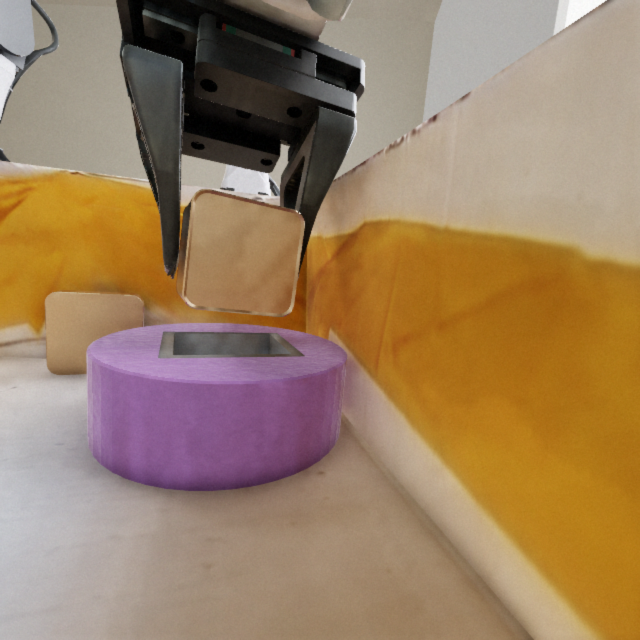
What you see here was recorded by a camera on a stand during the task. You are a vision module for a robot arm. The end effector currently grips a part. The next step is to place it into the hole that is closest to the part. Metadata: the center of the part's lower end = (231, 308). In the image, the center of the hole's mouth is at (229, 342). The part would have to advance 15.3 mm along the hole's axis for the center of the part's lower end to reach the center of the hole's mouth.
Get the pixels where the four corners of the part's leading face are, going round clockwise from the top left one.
(179, 299), (263, 307), (288, 319), (185, 309)
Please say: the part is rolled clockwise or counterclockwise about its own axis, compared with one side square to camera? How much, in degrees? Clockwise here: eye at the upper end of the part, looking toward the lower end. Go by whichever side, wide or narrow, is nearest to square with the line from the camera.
counterclockwise, 12°
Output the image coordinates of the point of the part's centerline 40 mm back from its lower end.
(241, 220)
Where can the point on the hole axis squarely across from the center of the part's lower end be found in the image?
(231, 309)
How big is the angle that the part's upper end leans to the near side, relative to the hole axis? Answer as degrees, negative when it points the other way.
-1
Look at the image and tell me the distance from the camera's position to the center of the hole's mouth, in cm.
16.2 cm
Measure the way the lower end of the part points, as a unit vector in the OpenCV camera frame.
[-0.14, 0.98, 0.11]
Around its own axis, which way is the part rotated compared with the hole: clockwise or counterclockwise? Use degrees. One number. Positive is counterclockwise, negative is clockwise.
+3
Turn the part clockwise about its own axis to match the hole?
yes
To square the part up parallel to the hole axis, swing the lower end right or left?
right
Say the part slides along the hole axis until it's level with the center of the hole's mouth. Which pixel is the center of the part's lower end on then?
(229, 341)
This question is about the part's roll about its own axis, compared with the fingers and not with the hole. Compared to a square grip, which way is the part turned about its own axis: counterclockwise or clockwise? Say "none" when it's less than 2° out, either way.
counterclockwise
